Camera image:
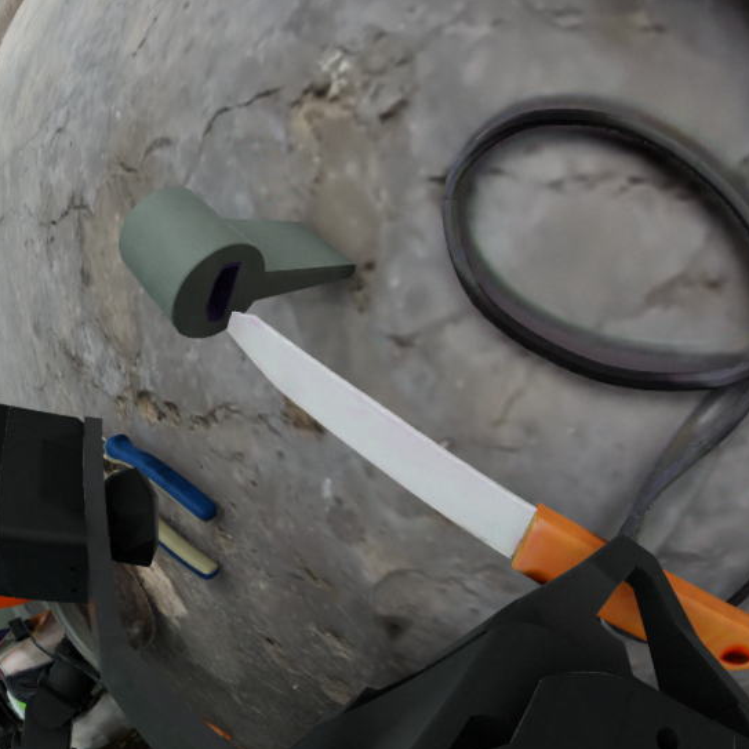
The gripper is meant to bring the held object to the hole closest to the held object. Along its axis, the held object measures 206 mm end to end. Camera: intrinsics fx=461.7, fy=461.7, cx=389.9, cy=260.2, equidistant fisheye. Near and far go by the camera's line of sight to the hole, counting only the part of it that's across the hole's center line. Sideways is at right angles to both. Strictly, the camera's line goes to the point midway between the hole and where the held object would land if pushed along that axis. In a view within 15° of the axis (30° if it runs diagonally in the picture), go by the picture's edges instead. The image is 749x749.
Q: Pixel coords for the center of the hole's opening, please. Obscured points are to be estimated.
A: [221, 293]
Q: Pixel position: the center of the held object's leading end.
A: [229, 320]
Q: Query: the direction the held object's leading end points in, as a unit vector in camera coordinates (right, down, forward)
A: [-0.81, -0.52, 0.29]
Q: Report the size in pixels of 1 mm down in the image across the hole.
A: 3.2
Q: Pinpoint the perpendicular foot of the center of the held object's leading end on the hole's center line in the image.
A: [237, 310]
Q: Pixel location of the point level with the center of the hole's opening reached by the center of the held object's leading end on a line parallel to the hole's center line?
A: [213, 303]
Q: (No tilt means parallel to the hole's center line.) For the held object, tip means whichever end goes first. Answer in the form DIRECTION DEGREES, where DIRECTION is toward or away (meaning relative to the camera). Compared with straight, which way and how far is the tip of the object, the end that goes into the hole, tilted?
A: toward 5
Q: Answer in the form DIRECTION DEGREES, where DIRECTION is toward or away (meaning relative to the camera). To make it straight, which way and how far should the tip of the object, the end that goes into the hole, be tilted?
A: away 5
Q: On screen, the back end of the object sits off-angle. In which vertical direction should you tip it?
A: Down
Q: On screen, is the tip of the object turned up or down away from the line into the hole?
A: down
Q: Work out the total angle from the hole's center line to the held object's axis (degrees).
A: 6
